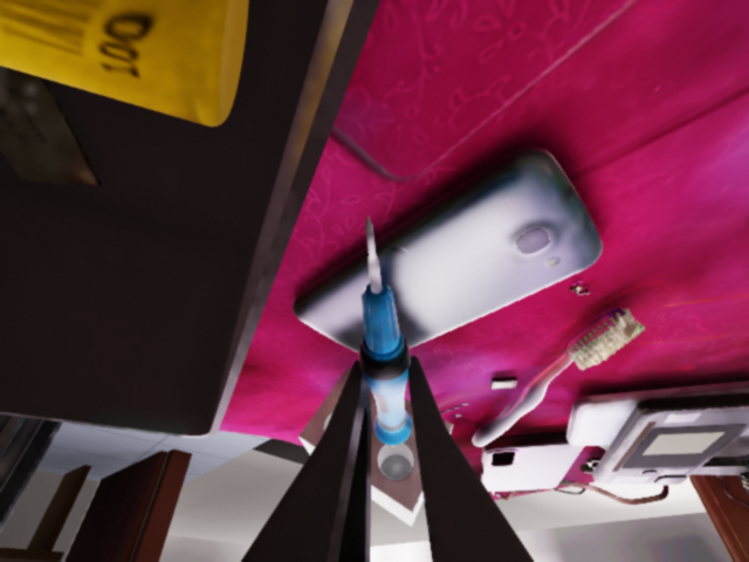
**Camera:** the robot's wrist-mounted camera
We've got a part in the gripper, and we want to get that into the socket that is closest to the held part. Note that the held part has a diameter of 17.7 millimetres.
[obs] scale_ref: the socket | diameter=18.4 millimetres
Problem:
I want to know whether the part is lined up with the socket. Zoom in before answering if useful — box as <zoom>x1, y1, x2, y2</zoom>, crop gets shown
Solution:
<zoom>300, 350, 470, 520</zoom>
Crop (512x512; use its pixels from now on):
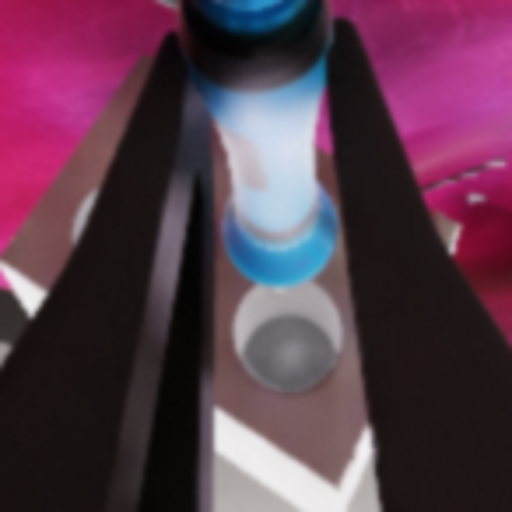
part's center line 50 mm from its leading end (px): (261, 74)
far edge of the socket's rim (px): (283, 275)
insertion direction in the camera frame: [0.06, 0.67, 0.74]

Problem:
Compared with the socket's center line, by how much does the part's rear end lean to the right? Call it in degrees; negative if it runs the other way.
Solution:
-1

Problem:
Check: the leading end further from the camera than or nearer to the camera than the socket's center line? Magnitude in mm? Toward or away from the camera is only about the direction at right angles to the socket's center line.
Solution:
further, 5.7 mm

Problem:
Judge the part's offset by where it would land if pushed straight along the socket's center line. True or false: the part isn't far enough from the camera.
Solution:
False
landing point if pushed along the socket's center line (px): (284, 296)
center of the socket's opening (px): (287, 331)
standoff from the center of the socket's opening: 31.7 mm
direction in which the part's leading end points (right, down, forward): [0.08, 0.66, 0.75]
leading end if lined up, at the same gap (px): (283, 267)
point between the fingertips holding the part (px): (263, 49)
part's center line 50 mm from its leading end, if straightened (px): (269, 71)
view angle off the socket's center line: 16°
